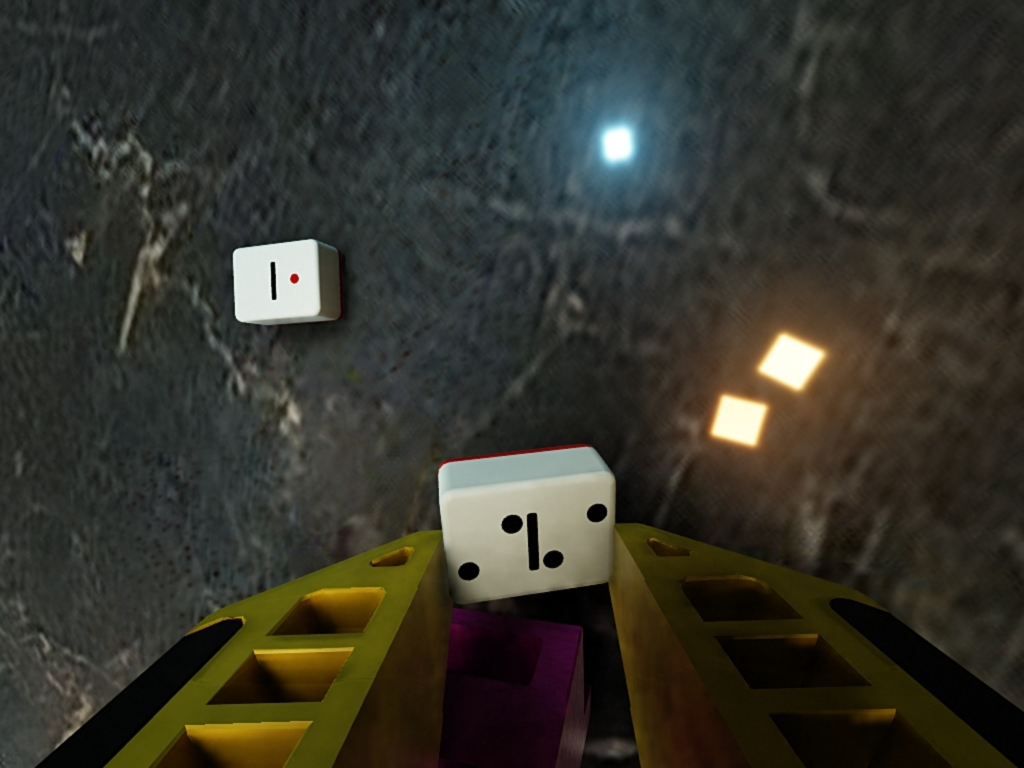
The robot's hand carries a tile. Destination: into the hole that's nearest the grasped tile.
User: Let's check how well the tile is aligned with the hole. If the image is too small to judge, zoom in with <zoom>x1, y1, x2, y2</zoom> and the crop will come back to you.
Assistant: <zoom>350, 228, 890, 768</zoom>
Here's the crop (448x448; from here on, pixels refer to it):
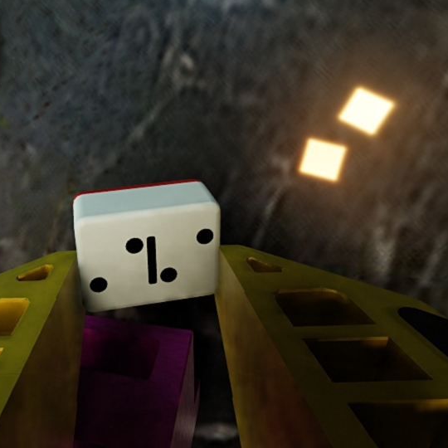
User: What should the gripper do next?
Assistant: Tilt the tile's rear end 5 degrees further from the camera, pivoting on its leading end. Turn it 24 degrees clockwise, as seen from its rear end. Shift the tile 12.1 mm to the left and 14.3 mm further from the camera. Then slide it straight in.
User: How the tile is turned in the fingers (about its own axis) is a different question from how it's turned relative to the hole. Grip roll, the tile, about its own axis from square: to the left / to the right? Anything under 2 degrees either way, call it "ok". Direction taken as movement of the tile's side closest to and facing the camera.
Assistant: right
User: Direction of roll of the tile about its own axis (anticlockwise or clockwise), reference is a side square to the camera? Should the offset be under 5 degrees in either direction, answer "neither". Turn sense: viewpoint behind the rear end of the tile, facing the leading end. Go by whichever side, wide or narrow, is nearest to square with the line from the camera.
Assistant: anticlockwise
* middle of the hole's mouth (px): (101, 349)
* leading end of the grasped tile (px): (148, 285)
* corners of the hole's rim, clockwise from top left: (61, 324), (161, 339), (149, 380), (38, 359)
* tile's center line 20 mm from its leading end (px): (144, 204)
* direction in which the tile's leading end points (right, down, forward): [0.05, 0.95, 0.30]
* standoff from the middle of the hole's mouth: 27.5 mm
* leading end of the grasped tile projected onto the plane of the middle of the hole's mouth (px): (152, 389)
